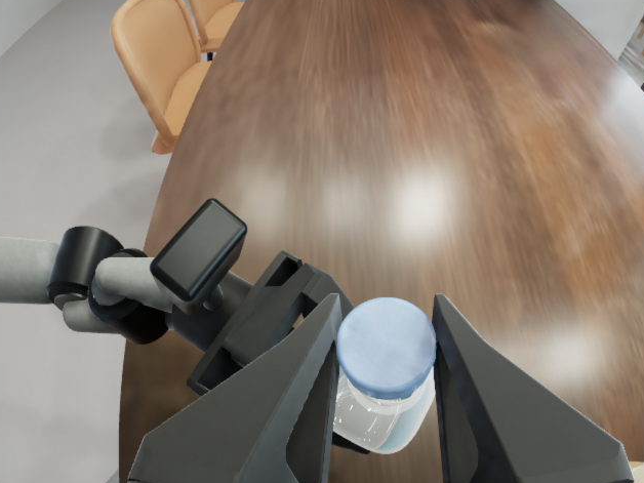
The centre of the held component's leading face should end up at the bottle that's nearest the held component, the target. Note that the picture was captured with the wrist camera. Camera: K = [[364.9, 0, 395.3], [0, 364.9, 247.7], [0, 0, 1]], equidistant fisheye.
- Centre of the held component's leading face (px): (387, 355)
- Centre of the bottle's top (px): (394, 366)
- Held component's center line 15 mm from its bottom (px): (386, 343)
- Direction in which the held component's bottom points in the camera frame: [-0.01, 0.51, 0.86]
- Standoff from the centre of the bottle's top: 10.4 mm
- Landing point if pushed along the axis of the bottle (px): (382, 362)
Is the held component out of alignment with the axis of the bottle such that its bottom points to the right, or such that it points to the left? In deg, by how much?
Right, 9°
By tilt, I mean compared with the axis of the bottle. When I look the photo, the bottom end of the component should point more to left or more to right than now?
left
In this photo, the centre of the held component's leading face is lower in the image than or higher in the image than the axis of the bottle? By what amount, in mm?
Higher, 1.6 mm
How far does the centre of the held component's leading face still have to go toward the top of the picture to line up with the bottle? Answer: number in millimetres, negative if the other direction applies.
-1.6
